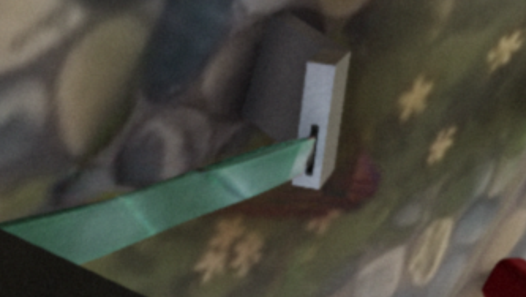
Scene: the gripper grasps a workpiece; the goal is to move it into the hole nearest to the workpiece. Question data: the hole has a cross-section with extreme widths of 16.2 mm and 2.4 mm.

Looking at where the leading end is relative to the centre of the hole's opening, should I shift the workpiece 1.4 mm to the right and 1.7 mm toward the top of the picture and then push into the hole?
No. Tilt the workpiece's back end 5 degrees to the right and 8 degrees toward the bottom of the picture, pivoting on its leading end. Roll it 12 degrees anticlockwise, as seen from its back end. Then make that move, and slide it straight in.
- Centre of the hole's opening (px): [312, 150]
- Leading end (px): [307, 155]
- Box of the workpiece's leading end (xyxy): [297, 134, 316, 176]
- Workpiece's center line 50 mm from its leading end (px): [262, 169]
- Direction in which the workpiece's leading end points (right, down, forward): [0.40, -0.16, 0.90]
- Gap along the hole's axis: 1.3 mm
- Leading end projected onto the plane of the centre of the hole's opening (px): [307, 154]
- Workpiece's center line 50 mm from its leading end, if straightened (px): [274, 193]
